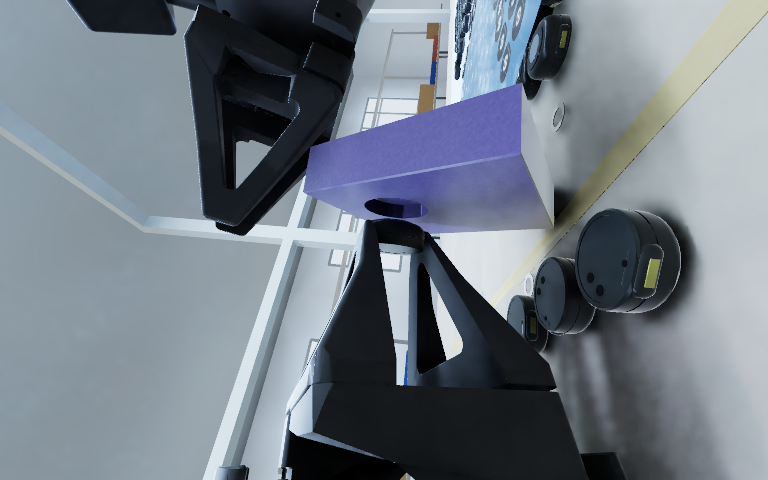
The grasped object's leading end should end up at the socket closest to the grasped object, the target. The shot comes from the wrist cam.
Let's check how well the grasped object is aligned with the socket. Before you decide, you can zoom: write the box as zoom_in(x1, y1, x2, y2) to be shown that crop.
zoom_in(330, 160, 440, 270)
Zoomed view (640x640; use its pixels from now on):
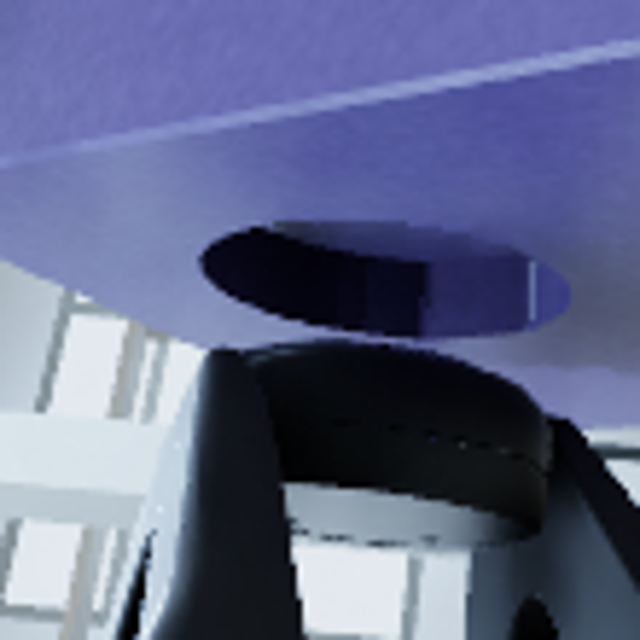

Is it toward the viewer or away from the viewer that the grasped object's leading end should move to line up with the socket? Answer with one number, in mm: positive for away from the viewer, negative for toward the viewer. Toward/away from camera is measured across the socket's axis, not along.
0

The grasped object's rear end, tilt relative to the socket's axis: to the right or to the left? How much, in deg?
Left, 1 deg
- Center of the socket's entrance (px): [386, 286]
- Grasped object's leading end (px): [376, 369]
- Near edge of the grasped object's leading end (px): [380, 328]
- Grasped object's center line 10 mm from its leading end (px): [362, 488]
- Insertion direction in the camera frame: [0.10, -0.97, 0.20]
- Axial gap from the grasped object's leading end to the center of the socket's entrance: 7 mm
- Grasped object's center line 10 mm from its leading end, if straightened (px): [364, 488]
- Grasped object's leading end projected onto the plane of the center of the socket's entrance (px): [384, 287]
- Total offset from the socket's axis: 0 mm
